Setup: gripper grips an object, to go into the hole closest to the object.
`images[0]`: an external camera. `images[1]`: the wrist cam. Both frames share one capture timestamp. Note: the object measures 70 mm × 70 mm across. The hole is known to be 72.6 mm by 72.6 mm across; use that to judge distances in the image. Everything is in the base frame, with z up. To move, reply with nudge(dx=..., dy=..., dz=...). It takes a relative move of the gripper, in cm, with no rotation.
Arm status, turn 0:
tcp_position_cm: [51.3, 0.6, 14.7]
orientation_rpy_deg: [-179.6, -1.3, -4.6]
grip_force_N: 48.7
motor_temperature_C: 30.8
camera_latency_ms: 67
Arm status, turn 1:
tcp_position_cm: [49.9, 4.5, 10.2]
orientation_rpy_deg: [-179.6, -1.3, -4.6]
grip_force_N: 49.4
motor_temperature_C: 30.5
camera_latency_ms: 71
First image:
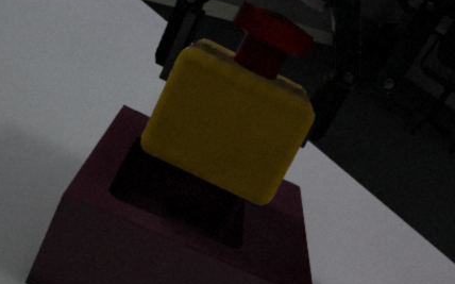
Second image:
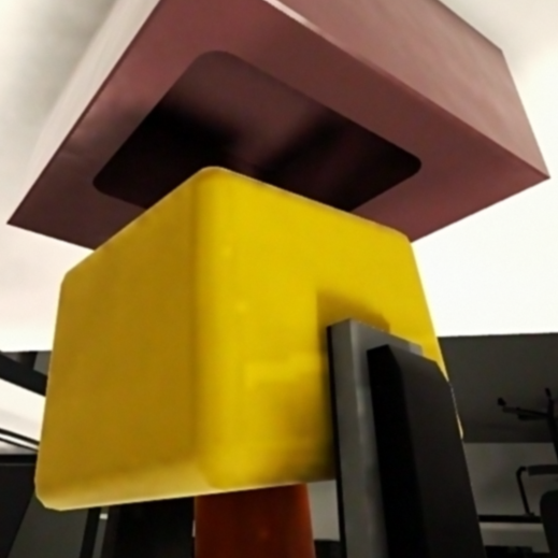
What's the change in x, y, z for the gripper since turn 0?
[-1.4, 3.9, -4.5]
